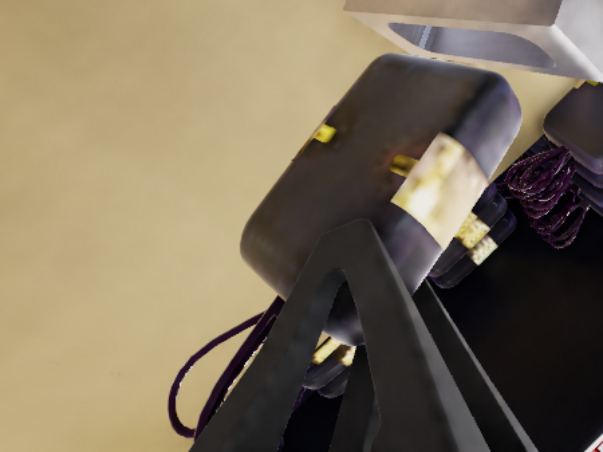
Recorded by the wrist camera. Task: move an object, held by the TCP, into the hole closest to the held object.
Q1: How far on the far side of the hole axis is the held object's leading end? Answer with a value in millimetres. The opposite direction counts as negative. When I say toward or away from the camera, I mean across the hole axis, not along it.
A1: -0.2
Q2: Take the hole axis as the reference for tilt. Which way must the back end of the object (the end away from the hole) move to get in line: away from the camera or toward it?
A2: Away from the camera
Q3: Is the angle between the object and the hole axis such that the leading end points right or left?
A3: Right
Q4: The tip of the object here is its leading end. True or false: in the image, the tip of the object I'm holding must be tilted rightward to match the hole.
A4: False
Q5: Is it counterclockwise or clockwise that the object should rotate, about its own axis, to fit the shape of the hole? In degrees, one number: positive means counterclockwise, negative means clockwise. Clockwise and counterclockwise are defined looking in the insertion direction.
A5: -1
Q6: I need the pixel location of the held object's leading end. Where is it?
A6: [453, 73]
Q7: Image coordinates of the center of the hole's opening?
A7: [465, 44]
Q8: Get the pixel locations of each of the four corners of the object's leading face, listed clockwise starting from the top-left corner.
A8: [391, 48], [504, 67], [524, 103], [414, 79]
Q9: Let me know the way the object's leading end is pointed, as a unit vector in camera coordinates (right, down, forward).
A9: [0.56, -0.77, 0.30]
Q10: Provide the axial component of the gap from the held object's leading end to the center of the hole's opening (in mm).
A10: 10.8 mm
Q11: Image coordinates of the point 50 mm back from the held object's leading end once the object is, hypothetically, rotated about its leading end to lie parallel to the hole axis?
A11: [400, 216]
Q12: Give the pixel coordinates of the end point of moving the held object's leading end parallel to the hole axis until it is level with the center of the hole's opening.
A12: [464, 43]
